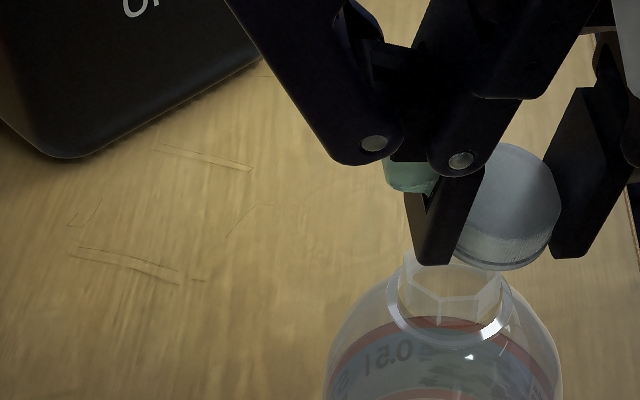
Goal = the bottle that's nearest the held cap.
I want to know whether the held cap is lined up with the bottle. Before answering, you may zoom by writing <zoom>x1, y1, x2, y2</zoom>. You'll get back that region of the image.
<zoom>300, 110, 590, 400</zoom>
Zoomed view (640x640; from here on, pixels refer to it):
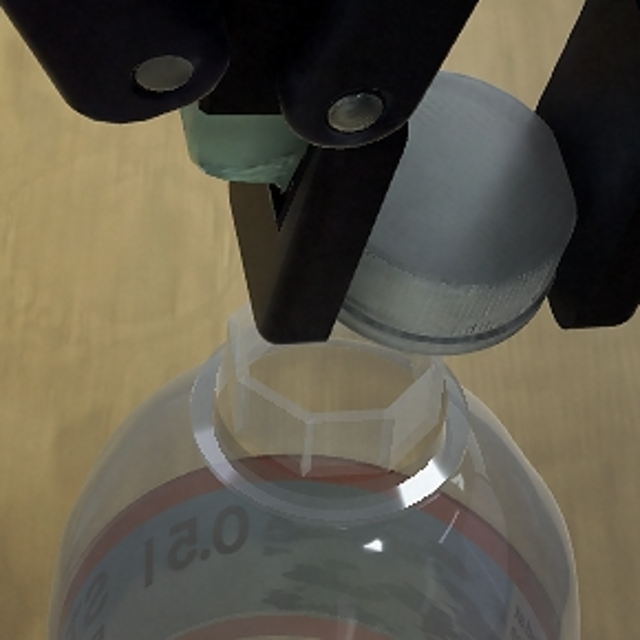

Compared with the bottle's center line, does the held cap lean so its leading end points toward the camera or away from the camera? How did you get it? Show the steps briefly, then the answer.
If it were straight, the held cap would be seen about 47° from end-on
It's seen about 37° from end-on
Its top leans 47 - 37 = 10° toward the camera, so its leading end points away from the camera
Final answer: away

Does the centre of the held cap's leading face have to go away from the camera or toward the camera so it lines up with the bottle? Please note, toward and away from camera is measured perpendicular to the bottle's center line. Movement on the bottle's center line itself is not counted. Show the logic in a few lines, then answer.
Leading end at [417, 238], bottle at [335, 343]
Gap along the axis ≈ 9.3 mm
Pushed straight on, it lands at [410, 300]
Its miss has a component of 50.7 px away from the camera
Scale that way ≈ 6.65 px/mm
Offset = 50.7 / 6.65 = 7.6 mm
Final answer: toward

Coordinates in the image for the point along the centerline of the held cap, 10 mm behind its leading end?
[441, 185]

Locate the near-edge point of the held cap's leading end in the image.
[402, 353]

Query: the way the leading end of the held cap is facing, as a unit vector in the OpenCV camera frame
[-0.11, 0.56, 0.82]

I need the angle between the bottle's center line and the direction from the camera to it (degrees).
44

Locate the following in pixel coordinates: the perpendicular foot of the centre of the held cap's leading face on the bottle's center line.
[340, 281]

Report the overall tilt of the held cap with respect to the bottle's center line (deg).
15
